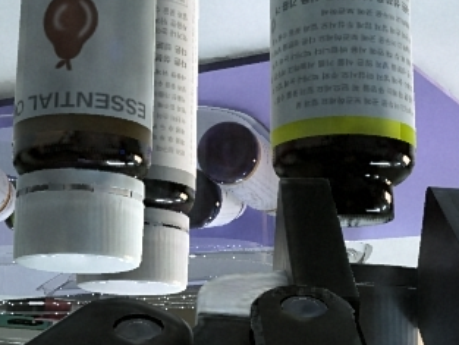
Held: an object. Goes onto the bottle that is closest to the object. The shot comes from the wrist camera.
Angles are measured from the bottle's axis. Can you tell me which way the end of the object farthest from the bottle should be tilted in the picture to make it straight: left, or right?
Right
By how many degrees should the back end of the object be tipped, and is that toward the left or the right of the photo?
2.4°, toward the right.
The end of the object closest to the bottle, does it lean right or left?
It leans right.
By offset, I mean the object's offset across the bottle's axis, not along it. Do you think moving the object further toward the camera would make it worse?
Yes
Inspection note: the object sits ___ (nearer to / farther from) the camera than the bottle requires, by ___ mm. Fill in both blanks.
Nearer to, 1.9 mm
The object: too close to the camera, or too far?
Too close
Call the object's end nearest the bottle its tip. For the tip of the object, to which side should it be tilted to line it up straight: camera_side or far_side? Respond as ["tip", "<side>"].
["tip", "far_side"]
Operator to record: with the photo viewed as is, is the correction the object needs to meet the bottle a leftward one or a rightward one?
Leftward
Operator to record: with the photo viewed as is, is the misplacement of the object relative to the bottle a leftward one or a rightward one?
Rightward
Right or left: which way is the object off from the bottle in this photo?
It's off to the right.
